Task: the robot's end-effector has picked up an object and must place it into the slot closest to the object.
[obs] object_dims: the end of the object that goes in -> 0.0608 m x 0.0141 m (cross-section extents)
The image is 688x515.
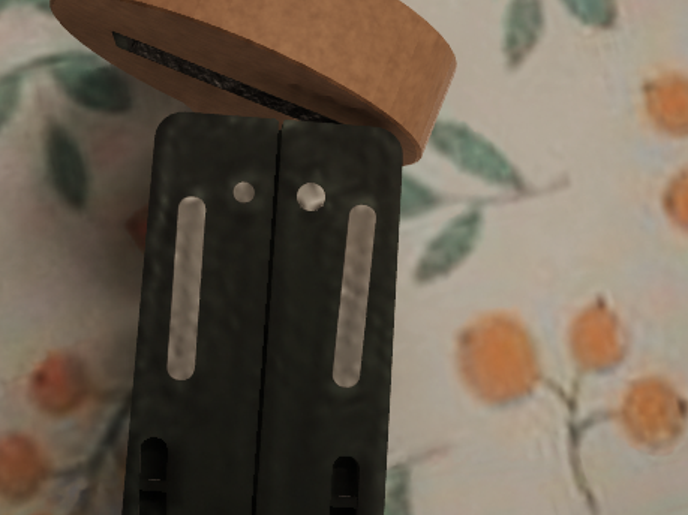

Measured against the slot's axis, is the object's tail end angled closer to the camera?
yes

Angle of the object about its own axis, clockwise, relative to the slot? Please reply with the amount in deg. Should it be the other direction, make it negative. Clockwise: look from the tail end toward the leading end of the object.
+1

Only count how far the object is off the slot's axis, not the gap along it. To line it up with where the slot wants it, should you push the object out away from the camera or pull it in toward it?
Push out

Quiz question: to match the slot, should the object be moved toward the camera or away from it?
Away from it

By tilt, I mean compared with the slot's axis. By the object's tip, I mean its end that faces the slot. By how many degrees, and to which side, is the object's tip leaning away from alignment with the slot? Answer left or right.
18 degrees, left

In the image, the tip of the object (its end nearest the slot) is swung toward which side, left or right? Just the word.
left
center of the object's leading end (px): [279, 125]
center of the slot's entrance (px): [233, 86]
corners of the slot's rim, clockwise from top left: [125, 36], [342, 124], [338, 135], [129, 50]
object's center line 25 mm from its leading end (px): [272, 223]
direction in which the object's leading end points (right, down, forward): [0.07, -0.98, 0.19]
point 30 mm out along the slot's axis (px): [190, 187]
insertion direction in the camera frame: [0.38, -0.91, 0.16]
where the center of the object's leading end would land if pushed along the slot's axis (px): [294, 87]
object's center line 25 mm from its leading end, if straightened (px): [241, 216]
